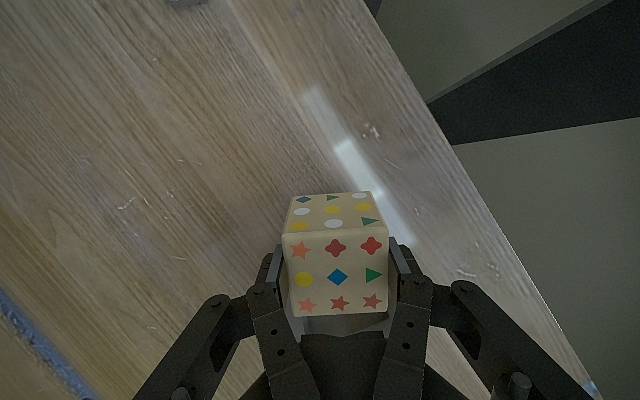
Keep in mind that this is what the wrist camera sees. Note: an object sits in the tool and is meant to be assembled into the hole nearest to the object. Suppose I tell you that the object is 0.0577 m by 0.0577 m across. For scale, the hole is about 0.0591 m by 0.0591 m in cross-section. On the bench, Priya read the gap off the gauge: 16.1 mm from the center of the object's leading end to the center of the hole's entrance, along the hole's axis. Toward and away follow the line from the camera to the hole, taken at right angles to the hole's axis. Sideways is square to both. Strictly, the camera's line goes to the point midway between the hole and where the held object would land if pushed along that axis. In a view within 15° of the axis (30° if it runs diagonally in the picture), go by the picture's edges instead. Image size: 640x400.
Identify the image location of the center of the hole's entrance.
[336, 295]
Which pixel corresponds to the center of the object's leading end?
[337, 284]
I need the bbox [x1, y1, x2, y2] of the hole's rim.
[293, 249, 391, 351]
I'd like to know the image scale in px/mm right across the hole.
1.4
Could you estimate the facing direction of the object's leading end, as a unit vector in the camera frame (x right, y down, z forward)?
[0.08, 0.92, 0.38]
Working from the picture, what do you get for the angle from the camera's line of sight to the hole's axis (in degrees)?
30
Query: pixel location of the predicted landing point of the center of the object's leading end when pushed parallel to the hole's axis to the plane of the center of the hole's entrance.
[343, 294]
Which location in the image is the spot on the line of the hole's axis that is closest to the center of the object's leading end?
[330, 284]
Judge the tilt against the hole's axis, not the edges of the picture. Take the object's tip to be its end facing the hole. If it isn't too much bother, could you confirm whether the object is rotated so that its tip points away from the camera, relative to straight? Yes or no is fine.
No
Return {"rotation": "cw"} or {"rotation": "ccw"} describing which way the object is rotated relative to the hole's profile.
{"rotation": "cw"}
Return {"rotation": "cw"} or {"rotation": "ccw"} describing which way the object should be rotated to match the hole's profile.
{"rotation": "ccw"}
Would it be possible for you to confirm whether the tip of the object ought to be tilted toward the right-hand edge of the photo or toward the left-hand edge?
It ought to be tilted toward the right-hand edge.
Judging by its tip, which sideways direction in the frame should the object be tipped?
Right
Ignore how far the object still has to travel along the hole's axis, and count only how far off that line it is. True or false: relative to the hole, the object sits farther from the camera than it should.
False
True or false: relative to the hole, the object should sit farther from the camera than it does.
True
